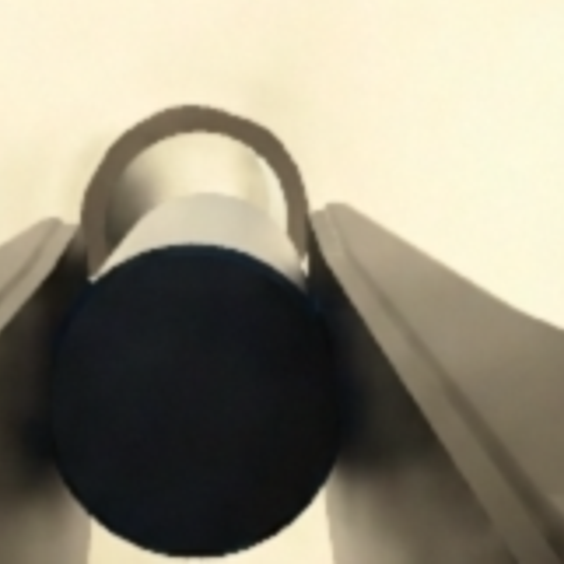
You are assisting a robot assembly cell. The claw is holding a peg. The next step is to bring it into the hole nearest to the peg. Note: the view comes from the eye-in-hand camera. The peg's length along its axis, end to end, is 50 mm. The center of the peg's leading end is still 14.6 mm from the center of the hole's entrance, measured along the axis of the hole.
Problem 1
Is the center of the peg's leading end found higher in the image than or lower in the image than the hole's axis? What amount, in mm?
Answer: 1.9 mm lower
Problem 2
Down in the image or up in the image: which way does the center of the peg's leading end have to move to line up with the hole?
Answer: up
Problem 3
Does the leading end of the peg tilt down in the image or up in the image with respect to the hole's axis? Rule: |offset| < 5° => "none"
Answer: down
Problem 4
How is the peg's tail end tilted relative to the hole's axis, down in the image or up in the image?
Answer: up
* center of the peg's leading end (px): (207, 290)
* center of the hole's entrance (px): (197, 225)
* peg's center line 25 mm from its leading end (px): (202, 332)
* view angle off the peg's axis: 6°
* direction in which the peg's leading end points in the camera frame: [0.04, 0.13, 0.99]
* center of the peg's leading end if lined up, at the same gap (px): (229, 266)
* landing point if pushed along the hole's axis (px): (177, 246)
